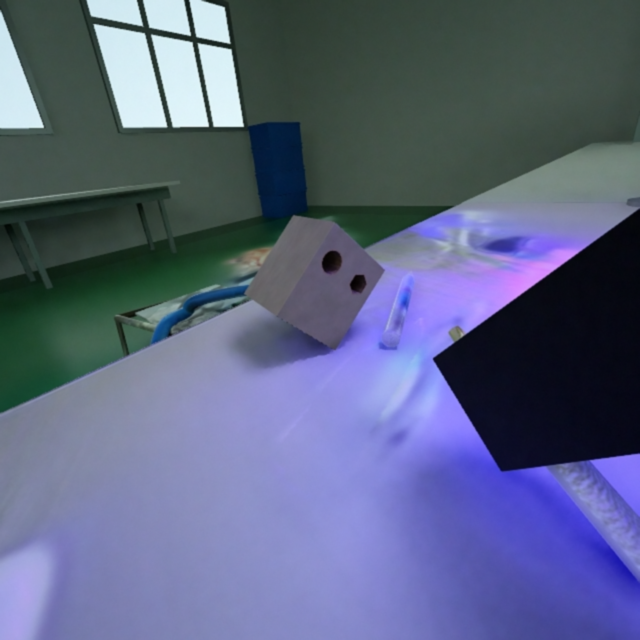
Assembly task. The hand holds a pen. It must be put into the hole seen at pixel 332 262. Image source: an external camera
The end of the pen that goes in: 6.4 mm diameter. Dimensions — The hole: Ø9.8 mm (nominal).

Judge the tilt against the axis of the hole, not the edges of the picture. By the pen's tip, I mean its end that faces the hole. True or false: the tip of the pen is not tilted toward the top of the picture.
False
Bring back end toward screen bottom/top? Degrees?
Toward screen top, 29°
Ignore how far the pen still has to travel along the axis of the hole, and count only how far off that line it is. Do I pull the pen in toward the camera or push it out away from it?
Push it out away from the camera, 2.0 mm.
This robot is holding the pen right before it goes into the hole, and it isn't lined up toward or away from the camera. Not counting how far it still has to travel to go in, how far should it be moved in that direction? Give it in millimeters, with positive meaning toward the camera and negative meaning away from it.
-2.0 mm
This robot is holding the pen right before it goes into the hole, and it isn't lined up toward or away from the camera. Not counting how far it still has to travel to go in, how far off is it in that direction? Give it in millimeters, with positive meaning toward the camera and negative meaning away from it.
+2.0 mm
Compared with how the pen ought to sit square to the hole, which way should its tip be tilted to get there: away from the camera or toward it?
Away from the camera
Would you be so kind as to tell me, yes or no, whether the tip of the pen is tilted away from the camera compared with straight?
No
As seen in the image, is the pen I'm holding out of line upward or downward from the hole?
downward
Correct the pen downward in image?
No
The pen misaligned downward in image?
Yes
